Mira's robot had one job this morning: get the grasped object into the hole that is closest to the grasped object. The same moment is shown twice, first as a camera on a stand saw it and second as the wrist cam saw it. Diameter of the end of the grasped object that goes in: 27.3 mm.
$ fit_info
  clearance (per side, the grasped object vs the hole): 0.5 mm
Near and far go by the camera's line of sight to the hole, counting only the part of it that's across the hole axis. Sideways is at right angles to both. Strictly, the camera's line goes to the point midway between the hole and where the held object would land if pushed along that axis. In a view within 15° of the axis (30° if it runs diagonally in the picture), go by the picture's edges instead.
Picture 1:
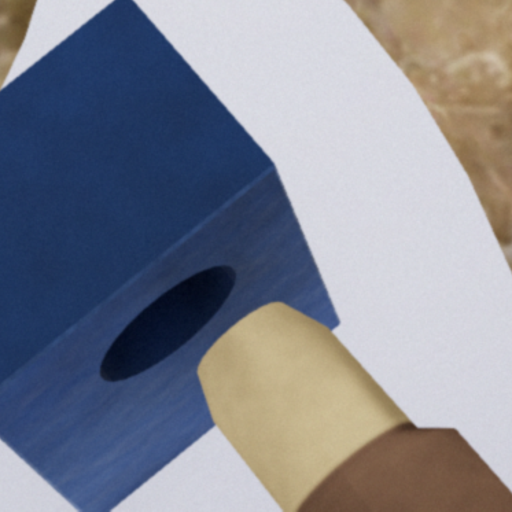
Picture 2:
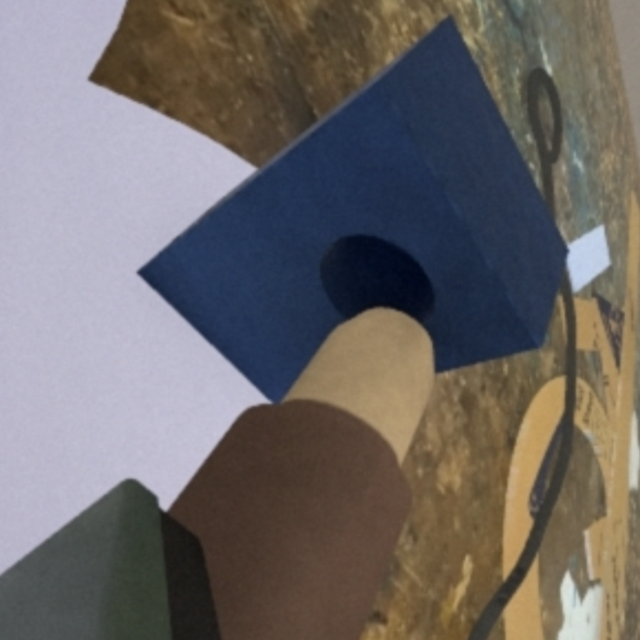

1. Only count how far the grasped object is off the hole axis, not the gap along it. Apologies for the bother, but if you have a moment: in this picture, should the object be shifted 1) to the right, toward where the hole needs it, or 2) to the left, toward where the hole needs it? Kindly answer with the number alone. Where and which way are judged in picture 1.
2

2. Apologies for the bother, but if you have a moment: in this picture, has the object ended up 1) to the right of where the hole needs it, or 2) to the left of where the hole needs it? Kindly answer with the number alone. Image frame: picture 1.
1

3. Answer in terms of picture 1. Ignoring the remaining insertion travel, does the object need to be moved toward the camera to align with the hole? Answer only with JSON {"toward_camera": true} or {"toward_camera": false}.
{"toward_camera": false}

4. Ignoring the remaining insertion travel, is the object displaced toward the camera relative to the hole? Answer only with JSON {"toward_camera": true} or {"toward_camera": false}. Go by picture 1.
{"toward_camera": true}

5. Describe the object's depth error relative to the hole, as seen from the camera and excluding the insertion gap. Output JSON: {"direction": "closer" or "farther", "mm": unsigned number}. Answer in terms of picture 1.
{"direction": "closer", "mm": 5.1}
